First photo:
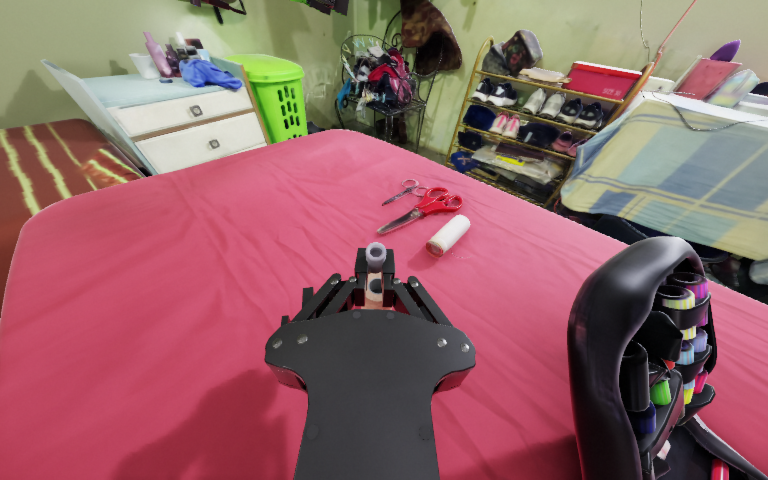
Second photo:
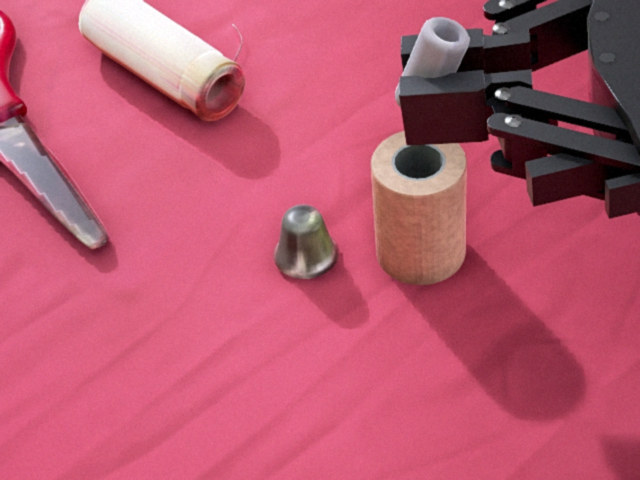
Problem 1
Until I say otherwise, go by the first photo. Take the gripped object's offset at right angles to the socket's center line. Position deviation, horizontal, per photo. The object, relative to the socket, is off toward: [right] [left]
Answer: Left
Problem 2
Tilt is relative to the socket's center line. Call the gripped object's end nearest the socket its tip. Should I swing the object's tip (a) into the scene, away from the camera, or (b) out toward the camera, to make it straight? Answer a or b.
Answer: b
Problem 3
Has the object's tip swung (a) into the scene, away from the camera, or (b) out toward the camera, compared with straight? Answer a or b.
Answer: a
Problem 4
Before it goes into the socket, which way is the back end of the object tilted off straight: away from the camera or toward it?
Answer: The back end is tilted 19° toward the camera.
